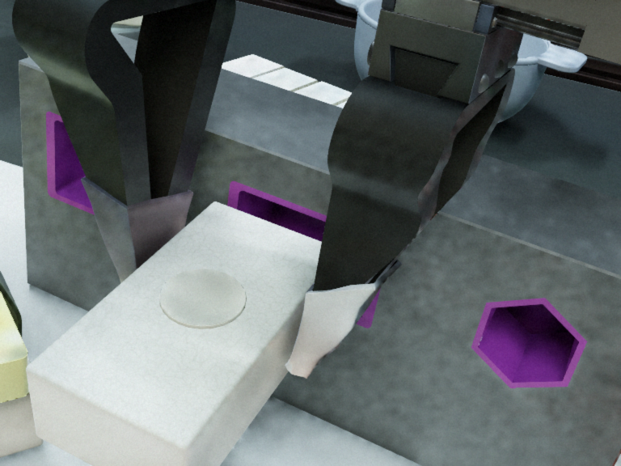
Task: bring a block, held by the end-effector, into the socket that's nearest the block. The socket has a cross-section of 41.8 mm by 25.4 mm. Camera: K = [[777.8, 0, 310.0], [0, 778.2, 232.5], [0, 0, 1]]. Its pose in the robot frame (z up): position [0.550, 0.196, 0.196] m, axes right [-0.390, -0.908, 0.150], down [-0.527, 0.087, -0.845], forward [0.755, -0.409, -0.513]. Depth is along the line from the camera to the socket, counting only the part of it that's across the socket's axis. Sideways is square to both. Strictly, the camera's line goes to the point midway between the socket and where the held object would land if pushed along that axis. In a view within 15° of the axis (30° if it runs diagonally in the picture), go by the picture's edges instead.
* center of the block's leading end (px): (273,255)
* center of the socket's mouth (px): (300,254)
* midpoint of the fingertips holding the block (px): (226,332)
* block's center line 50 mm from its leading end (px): (166,373)
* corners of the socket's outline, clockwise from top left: (239,189), (379,242), (361,320), (229,265)
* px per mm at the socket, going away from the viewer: 2.9
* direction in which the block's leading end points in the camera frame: [0.44, -0.50, 0.75]
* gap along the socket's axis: 5.8 mm
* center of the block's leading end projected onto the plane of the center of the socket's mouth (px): (283,246)
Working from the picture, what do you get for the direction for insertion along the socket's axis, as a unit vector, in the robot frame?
[0.66, -0.75, 0.00]
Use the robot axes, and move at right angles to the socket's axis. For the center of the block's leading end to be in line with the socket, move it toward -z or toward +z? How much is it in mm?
-z, 0.5 mm
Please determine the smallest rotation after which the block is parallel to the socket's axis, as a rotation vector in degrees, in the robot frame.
[4, 4, 0]
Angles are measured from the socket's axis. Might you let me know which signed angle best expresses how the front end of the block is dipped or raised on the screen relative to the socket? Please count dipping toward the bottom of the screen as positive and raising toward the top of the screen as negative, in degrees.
-3°
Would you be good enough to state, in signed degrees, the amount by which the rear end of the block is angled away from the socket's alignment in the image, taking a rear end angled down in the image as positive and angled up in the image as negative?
+3°
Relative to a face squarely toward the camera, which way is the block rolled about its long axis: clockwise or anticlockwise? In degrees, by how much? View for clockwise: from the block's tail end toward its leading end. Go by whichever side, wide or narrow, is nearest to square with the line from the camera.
anticlockwise, 28 degrees
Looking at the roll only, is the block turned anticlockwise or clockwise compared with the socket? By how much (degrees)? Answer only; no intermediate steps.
0 degrees
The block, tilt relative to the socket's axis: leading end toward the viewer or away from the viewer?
toward
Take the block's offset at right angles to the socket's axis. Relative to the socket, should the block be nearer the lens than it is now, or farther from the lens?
Nearer
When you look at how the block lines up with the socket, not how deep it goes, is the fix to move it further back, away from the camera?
No
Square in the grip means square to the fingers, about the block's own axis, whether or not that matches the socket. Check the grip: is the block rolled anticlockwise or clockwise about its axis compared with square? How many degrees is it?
0 degrees
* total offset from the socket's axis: 5.3 mm
